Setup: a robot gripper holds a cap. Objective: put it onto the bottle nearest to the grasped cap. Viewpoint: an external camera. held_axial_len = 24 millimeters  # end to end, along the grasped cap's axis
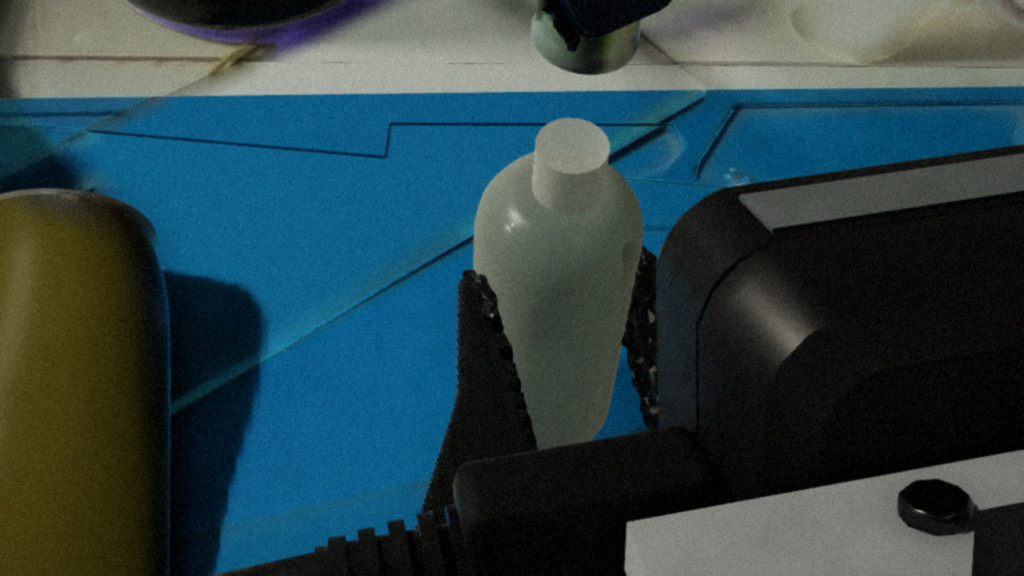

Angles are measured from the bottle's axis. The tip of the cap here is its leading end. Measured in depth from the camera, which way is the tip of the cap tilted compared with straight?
Toward the camera
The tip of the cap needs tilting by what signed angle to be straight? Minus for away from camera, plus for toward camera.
-3°
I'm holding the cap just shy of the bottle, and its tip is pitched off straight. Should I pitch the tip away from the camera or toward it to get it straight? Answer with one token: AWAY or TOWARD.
AWAY
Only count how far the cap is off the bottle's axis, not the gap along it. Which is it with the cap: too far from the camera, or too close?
Too far from the camera, 5.9 mm.
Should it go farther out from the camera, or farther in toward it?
Farther in toward the camera, 5.9 mm.
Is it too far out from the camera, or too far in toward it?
Too far out from the camera, 5.9 mm.
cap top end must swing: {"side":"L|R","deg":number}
{"side":"L","deg":3}
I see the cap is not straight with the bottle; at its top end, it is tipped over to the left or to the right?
It is tipped to the right.
